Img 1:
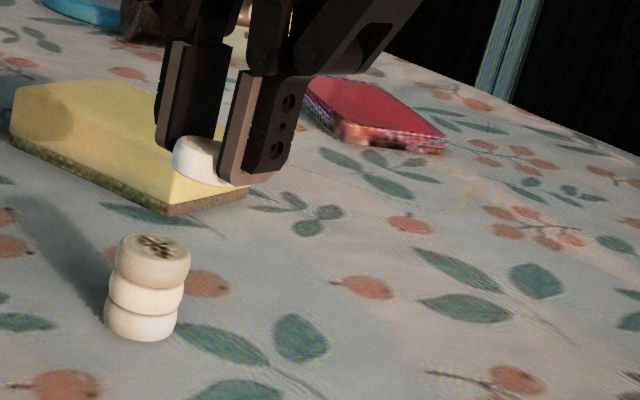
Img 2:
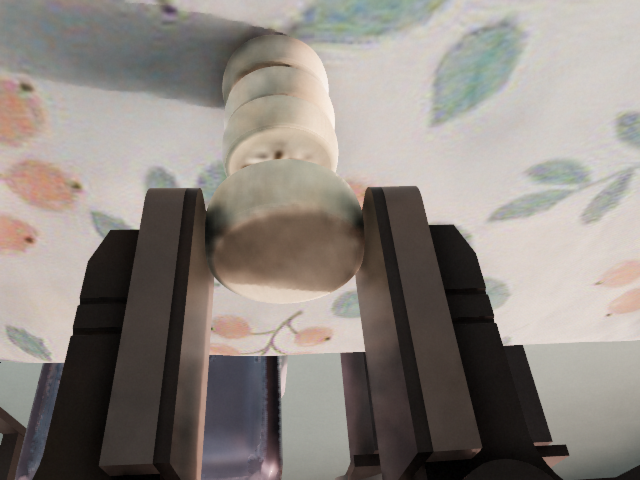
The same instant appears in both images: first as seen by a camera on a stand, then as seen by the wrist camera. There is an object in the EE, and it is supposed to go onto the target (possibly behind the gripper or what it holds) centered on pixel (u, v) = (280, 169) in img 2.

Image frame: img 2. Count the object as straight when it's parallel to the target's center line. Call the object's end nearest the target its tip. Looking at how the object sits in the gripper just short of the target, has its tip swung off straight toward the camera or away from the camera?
Its tip has swung 4° away from the camera.
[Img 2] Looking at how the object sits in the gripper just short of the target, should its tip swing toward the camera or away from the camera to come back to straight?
Its tip should swing 4° toward the camera.
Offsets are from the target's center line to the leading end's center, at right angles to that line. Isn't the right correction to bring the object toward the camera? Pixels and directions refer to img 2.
No
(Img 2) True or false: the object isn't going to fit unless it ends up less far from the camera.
False
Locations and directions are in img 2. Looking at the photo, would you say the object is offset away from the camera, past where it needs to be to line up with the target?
No
